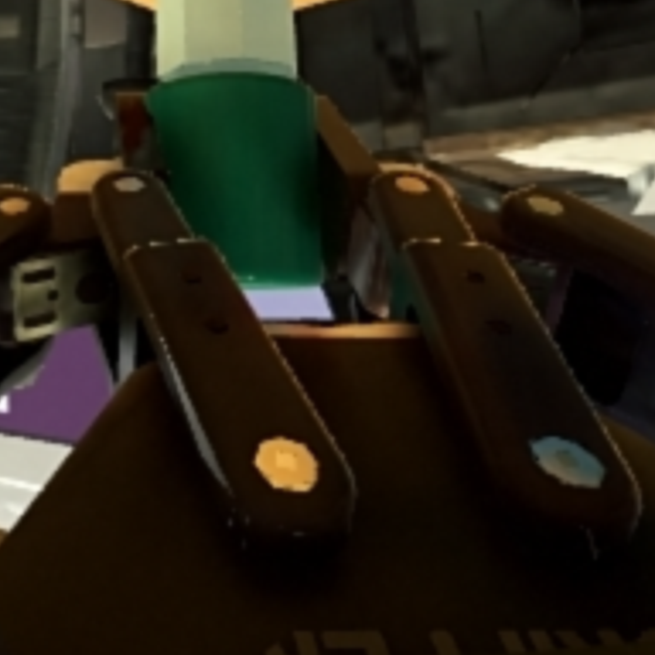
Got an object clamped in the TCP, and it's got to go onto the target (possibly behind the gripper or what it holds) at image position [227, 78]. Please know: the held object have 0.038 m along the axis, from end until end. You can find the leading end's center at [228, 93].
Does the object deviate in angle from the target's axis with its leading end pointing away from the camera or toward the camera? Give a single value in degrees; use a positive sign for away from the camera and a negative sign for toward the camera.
+1
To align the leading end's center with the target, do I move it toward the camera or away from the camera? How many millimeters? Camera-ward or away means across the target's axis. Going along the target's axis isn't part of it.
Hard to tell from this view: somewhere between 1.0 mm toward and 11.0 mm away. I'd look again from closer, or from another side.
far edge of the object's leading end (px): [229, 114]
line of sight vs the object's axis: 74°
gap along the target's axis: 3.8 mm
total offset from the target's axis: 1.8 mm
